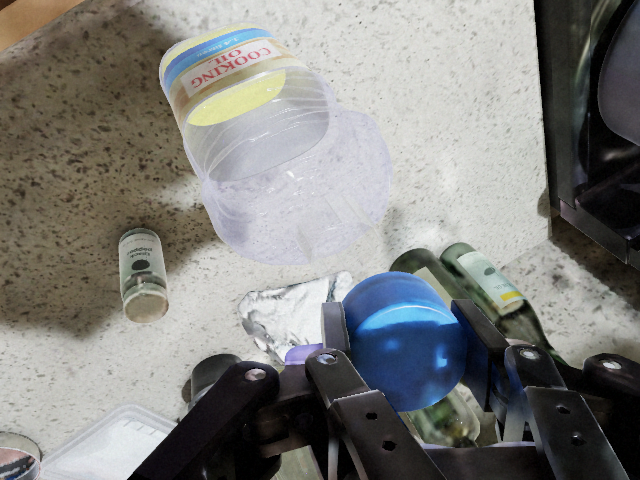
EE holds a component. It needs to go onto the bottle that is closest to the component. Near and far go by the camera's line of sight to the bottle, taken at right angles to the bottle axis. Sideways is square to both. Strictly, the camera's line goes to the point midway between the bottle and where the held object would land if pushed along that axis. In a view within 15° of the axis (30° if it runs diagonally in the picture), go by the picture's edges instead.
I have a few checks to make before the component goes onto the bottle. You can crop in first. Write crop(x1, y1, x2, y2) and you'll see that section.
crop(190, 140, 480, 430)
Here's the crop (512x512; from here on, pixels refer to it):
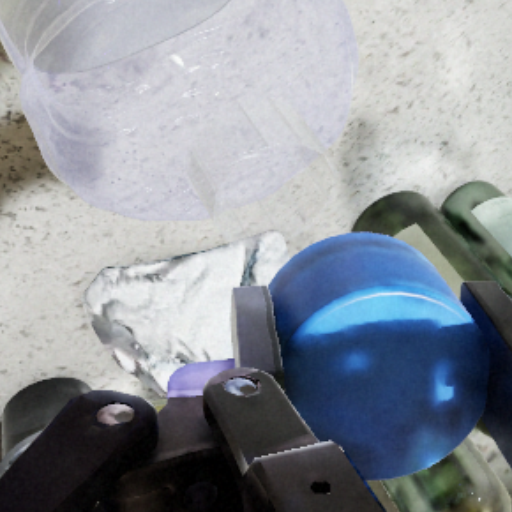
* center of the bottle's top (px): (276, 197)
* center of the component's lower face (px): (351, 319)
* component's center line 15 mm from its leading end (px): (368, 356)
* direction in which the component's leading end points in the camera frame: [-0.07, -0.33, 0.94]
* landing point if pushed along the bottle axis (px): (265, 186)
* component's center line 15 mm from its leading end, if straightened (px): (386, 372)

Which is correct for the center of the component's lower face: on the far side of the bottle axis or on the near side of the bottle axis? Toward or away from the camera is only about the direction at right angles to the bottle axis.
near side

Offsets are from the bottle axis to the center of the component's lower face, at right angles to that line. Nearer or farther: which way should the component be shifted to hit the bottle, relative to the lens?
Farther

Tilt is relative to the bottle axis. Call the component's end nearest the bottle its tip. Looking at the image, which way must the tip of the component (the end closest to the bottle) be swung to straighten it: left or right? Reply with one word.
left

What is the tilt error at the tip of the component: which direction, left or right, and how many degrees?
Right, 5°

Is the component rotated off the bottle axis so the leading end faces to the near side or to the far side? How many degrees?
far side, 25 degrees

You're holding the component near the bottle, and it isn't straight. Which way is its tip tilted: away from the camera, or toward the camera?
away
